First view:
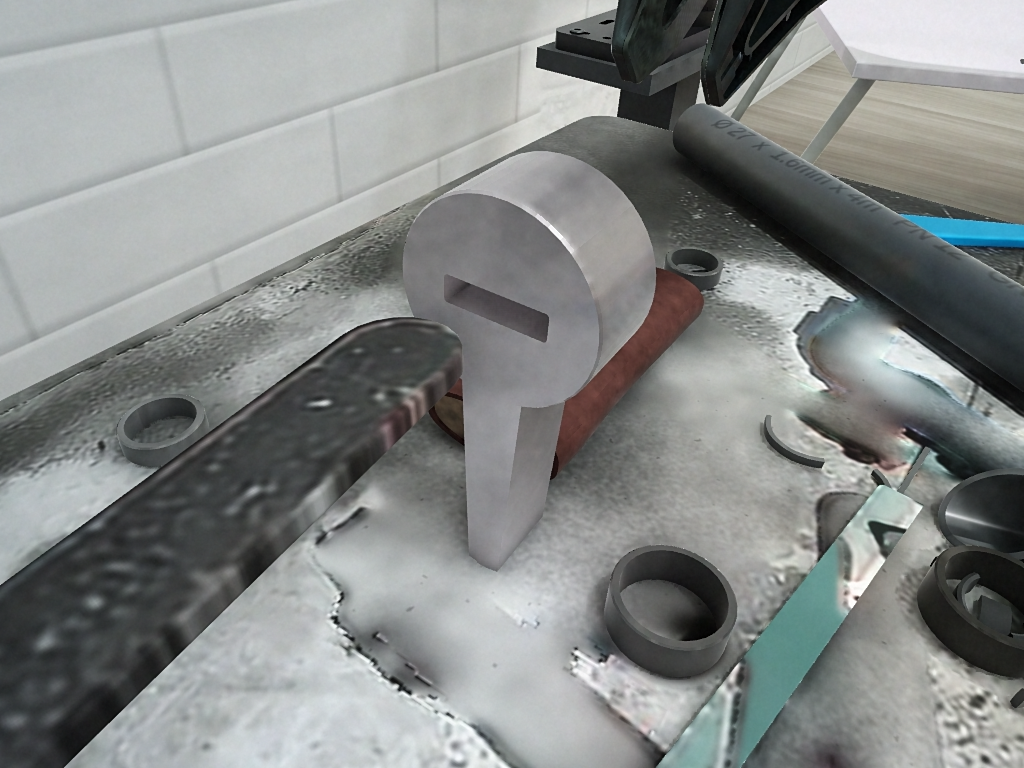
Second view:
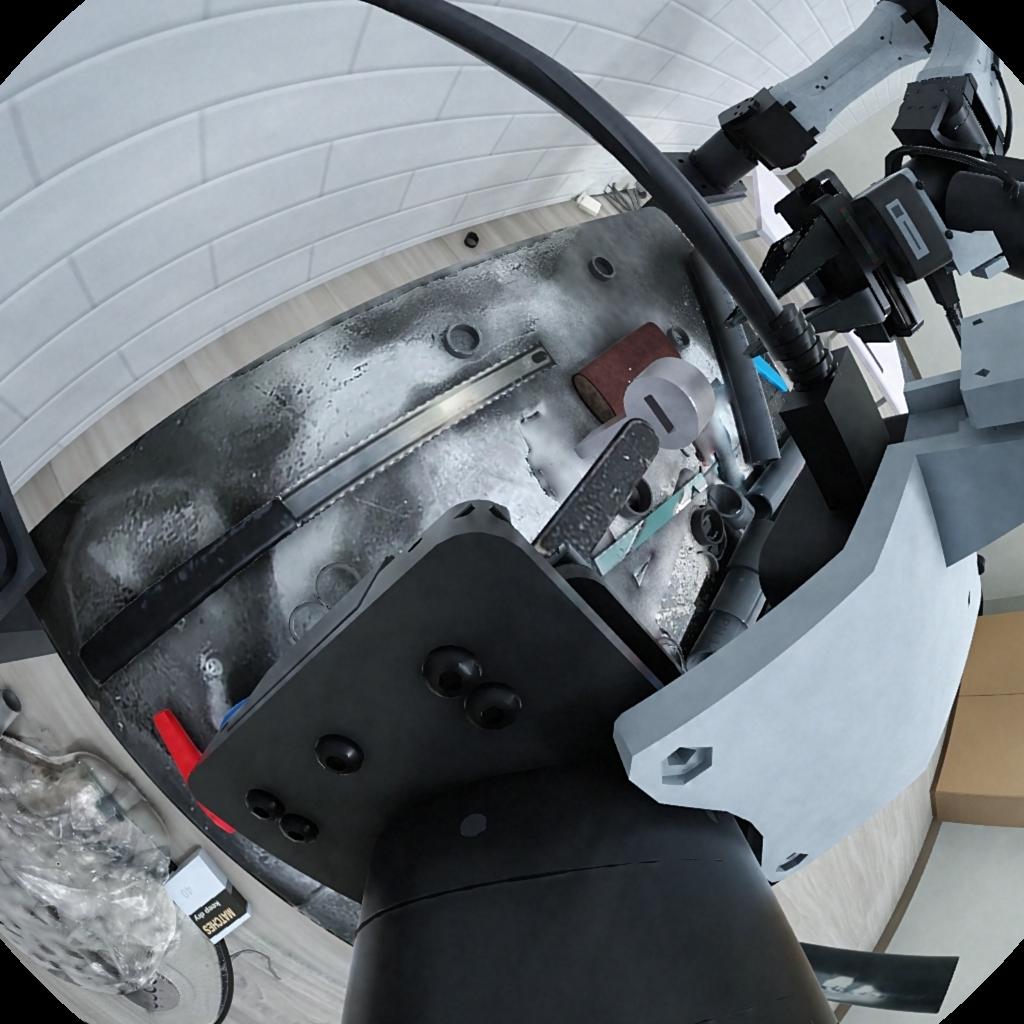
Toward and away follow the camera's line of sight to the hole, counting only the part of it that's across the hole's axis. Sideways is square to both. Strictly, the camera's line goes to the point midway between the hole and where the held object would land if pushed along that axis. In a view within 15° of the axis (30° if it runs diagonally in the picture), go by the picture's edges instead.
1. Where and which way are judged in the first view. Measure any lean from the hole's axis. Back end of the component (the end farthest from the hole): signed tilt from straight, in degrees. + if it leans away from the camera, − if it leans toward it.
-4°
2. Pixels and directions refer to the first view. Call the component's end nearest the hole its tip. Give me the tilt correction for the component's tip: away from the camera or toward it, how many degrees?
Toward the camera, 4°
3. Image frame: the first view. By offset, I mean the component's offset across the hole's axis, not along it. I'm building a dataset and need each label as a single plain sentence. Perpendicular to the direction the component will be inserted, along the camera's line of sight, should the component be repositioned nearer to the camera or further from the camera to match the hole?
It should be repositioned further from the camera.
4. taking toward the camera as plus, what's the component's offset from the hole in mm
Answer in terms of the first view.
+2.4 mm
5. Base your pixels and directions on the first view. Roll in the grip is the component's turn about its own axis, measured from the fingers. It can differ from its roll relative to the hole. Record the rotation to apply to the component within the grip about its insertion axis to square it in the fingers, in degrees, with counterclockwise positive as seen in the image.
-7°
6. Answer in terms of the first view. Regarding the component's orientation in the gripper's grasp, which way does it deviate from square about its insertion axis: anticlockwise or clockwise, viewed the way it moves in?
Anticlockwise
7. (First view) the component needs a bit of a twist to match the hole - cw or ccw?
cw
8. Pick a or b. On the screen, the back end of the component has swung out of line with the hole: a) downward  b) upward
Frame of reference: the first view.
a
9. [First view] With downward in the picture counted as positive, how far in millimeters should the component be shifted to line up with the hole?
+3.3 mm
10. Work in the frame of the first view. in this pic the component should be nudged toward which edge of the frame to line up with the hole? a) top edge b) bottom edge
b
